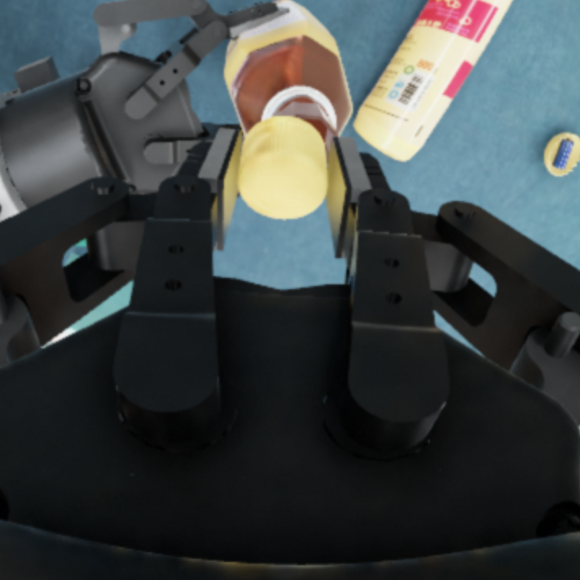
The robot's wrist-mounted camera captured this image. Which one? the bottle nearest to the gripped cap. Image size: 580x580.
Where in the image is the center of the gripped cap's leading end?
(285, 151)

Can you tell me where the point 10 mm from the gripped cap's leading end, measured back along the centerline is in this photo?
(284, 169)

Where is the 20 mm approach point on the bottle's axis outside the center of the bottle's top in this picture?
(312, 171)

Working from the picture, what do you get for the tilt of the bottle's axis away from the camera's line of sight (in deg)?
26

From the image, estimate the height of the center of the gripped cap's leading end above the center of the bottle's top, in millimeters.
3.9

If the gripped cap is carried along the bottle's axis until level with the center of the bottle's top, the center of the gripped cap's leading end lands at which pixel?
(284, 146)

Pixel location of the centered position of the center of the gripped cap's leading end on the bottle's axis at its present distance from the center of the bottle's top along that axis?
(306, 150)

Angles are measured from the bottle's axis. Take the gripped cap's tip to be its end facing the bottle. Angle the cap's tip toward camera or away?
away

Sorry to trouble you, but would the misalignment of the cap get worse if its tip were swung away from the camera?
No

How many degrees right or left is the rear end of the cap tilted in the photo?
7° left.

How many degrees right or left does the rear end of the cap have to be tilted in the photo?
7° right.

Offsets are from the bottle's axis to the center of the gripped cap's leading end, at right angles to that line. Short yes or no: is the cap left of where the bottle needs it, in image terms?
Yes

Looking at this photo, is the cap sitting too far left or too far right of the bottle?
It's sitting too far left.

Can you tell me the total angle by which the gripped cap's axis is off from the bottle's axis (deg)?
12
